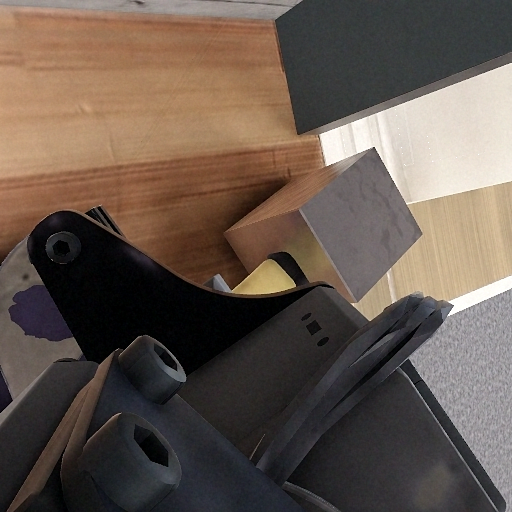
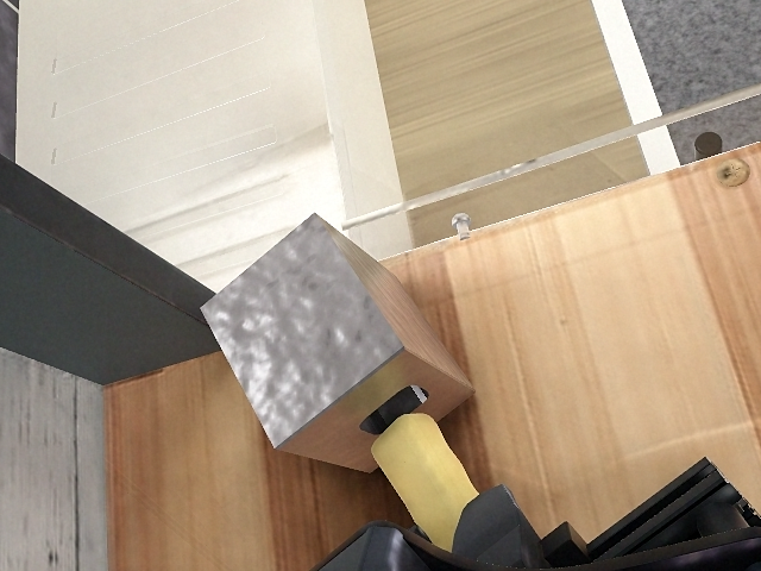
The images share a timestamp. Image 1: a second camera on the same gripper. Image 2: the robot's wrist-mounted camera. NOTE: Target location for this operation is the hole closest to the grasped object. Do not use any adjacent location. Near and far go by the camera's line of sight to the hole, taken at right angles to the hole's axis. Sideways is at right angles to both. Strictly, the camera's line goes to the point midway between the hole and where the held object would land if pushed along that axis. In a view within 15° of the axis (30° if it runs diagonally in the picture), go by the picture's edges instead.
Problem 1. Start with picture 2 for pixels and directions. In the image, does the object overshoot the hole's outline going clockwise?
No.

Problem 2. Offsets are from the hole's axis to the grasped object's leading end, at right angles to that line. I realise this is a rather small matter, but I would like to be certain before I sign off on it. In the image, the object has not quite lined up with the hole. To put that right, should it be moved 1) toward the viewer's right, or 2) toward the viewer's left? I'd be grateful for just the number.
1

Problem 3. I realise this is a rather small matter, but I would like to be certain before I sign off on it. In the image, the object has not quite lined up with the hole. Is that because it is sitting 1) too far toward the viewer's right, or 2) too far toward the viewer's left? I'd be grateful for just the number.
2
